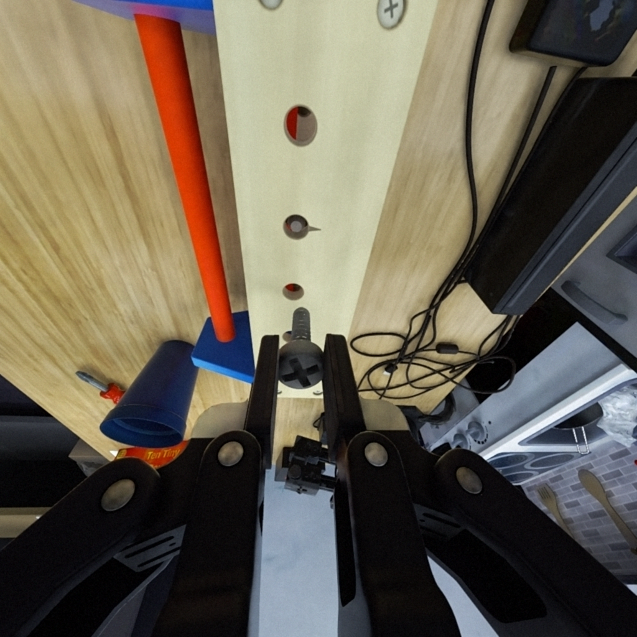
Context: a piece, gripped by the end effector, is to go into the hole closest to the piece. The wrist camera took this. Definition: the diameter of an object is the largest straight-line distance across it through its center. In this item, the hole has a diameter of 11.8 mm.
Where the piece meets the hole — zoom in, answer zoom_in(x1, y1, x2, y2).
zoom_in(250, 260, 370, 380)
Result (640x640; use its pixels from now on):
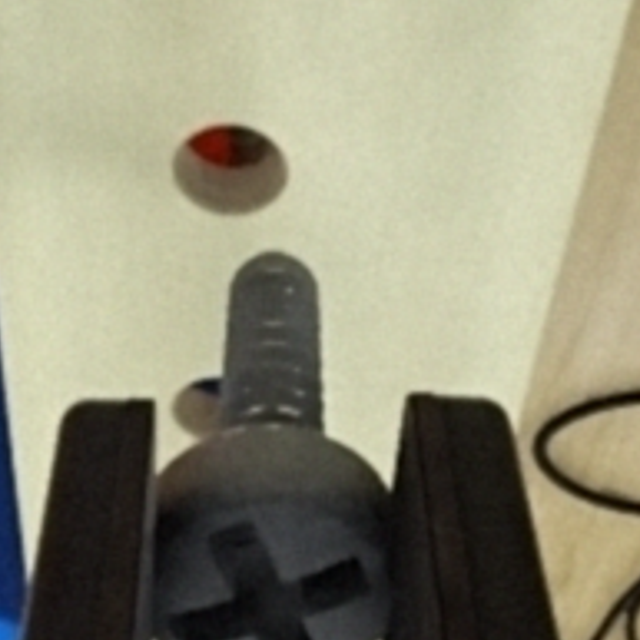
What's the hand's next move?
Swing the piece's back end 14 degrees away from the camera, pivoting on its leading end. Shift the piece 0.52 cm left and 0.17 cm away from the camera. Then guide it straight in.
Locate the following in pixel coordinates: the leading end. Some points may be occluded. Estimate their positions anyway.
(274, 271)
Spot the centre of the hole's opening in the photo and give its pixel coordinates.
(230, 171)
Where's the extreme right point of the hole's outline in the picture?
(284, 174)
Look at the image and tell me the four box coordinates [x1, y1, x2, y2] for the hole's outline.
[176, 127, 284, 213]
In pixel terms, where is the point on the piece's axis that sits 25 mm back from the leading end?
(271, 407)
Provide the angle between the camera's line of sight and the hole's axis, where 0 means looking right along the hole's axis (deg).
38 degrees
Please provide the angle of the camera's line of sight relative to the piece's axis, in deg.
28 degrees
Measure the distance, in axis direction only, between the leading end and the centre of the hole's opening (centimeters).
1.87 cm
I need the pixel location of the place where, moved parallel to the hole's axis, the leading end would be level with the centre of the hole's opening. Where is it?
(277, 161)
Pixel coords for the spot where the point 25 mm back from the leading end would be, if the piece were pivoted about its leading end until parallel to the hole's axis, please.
(269, 458)
